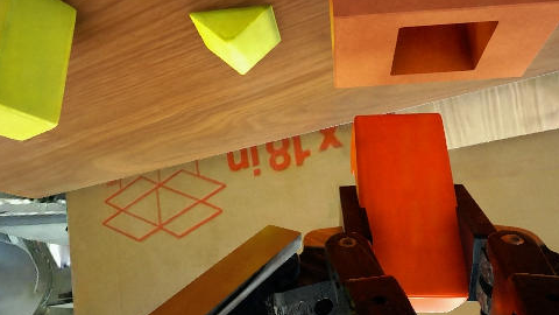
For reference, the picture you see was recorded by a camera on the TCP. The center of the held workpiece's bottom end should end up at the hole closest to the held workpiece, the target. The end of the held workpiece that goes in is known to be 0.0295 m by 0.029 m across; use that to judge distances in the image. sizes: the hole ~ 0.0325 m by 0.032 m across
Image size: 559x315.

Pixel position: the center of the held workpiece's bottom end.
(392, 132)

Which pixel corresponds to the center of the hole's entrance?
(439, 50)

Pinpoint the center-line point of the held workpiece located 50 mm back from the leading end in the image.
(407, 272)

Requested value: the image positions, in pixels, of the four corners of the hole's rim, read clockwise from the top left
(399, 27), (499, 20), (474, 70), (389, 75)

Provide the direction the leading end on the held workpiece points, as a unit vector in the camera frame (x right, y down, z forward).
[-0.01, -0.89, 0.46]

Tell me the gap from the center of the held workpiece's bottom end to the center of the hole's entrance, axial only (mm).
26.2 mm

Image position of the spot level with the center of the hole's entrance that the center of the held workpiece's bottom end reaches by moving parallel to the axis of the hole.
(385, 69)

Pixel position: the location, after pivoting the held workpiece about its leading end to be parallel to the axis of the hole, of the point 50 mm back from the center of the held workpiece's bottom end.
(407, 275)

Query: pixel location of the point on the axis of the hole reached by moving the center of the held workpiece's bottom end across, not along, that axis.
(450, 117)

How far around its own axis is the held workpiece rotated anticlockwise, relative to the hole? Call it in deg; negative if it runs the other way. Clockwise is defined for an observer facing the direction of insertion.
-2

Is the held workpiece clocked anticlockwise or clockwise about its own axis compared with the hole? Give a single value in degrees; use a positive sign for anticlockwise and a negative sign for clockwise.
-2

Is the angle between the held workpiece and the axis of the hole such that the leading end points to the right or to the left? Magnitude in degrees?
left, 1°

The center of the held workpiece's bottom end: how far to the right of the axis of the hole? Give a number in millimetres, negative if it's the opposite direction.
-20.2

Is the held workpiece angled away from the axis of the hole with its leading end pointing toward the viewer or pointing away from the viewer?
away

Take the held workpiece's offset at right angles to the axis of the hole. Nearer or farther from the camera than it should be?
farther
